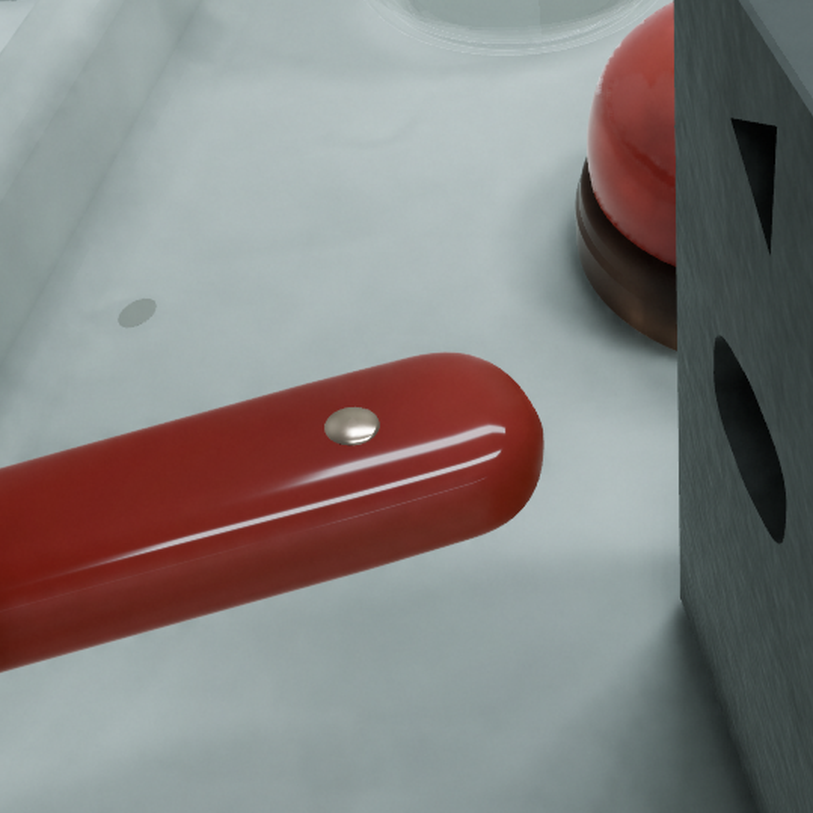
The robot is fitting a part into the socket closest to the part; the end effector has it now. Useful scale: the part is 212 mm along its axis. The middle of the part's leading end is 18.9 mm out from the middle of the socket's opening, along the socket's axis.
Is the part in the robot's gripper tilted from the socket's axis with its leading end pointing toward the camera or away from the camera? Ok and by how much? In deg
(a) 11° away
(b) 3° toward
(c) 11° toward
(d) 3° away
a

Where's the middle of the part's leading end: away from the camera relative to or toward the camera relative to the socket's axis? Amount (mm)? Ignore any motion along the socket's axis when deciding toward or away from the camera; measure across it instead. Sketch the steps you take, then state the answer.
Leading end at (536,419), socket at (747,437)
Gap along the axis ≈ 18.9 mm
Pushed straight in, it lands at (730,377)
Its miss has a component of 4.1 px away from the camera
Scale that way ≈ 2.47 px/mm
Offset = 4.1 / 2.47 = 1.7 mm
Answer: away, 1.7 mm

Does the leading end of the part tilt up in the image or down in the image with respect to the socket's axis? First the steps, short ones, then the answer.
Leading end at (536,419)
30 mm back along its center line: (202,510)
If it were straight, that would be at (201,491)
The difference has a component of 20.7 px down in the image
At about 11.65 px/mm, that's 20.7 / 11.65 = 1.8 mm
Its tail end leans asin(1.8 / 30) = 3° that way, so its leading end points up in the image
Answer: up

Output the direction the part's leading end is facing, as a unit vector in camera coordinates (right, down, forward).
[0.89, -0.24, 0.39]
